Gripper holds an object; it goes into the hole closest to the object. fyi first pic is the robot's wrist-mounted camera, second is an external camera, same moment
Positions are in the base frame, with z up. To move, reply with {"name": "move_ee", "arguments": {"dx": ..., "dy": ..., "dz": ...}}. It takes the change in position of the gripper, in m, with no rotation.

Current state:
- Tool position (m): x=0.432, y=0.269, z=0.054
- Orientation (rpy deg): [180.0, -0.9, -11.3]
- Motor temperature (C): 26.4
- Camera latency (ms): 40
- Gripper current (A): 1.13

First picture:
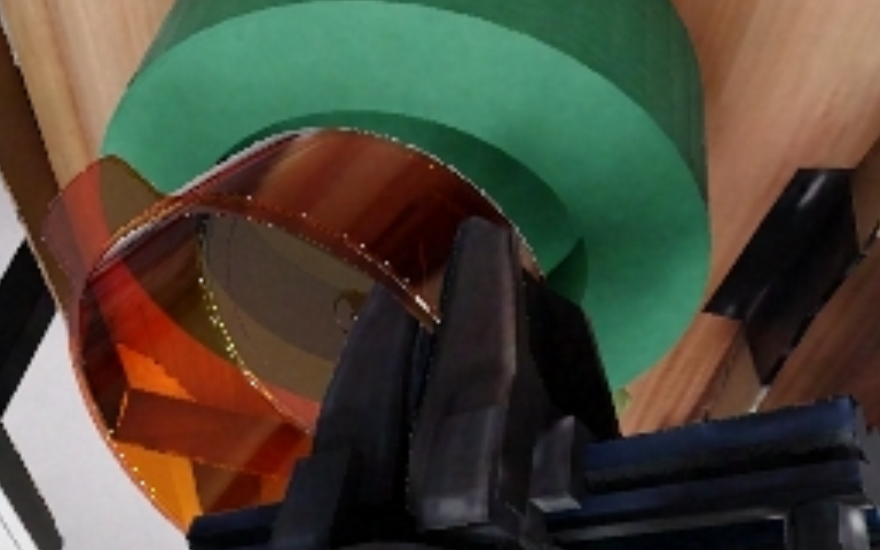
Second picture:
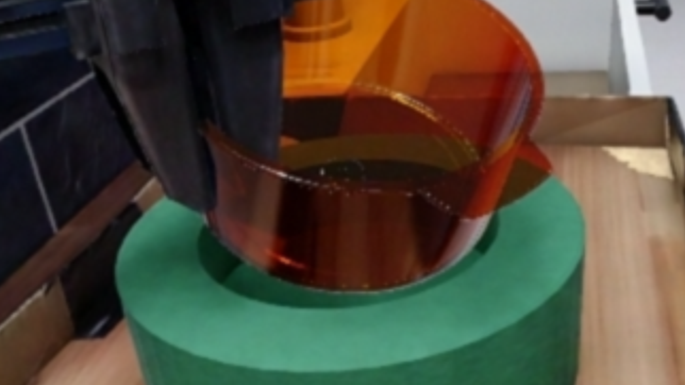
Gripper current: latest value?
1.13 A
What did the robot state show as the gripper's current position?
x=0.432, y=0.269, z=0.054
